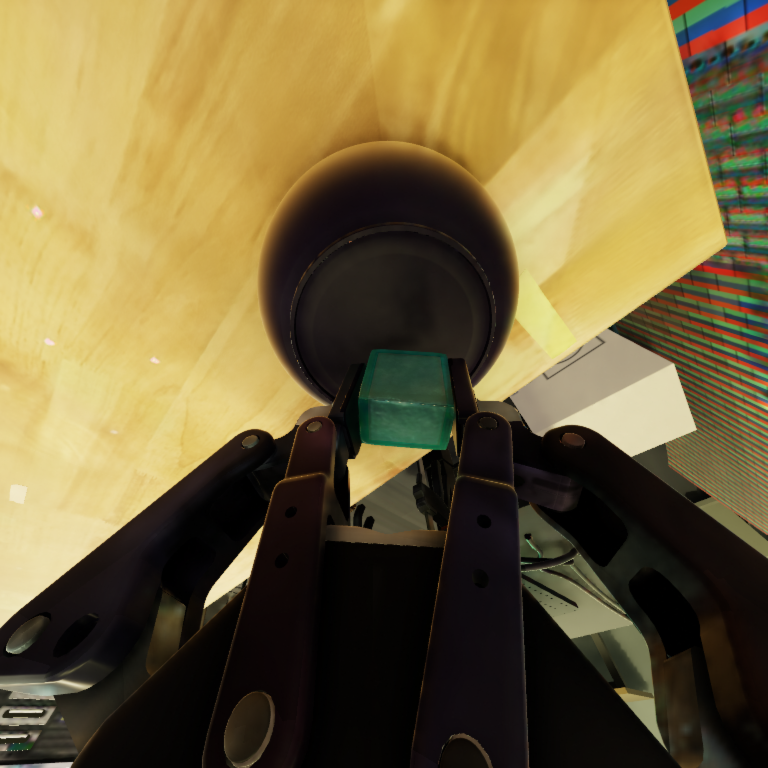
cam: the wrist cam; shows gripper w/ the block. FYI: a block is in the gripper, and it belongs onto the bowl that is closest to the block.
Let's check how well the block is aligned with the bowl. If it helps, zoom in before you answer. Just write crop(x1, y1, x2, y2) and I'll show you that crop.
crop(220, 140, 570, 490)
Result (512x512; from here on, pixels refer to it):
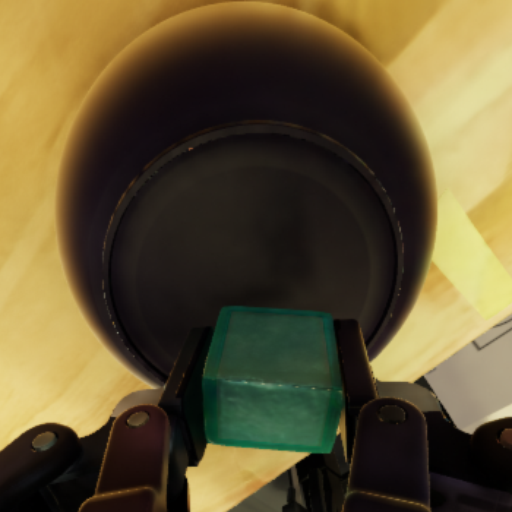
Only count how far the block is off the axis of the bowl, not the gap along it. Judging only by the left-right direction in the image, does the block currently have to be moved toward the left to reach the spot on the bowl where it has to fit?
Yes
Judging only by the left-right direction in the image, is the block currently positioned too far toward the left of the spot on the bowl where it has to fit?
No
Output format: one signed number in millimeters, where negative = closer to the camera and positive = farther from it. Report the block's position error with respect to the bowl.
7
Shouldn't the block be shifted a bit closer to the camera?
Yes
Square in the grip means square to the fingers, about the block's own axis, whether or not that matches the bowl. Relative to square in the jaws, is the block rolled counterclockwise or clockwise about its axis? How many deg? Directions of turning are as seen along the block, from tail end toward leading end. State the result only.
Clockwise, 8 degrees
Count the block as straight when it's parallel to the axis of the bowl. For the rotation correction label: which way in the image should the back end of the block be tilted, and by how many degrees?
Right, 9°
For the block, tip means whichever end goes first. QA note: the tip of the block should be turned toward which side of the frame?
Left
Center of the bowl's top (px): (254, 294)
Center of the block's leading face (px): (274, 341)
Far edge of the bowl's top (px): (275, 397)
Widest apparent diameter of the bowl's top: 287 px
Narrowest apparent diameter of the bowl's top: 265 px
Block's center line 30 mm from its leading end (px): (270, 406)
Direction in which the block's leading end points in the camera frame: [0.10, -0.58, 0.80]
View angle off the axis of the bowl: 26 degrees
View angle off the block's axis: 34 degrees
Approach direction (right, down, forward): [-0.05, -0.57, 0.82]
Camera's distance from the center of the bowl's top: 13.9 cm
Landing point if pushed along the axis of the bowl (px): (267, 309)
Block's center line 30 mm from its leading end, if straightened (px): (288, 405)
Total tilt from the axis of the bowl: 9 degrees
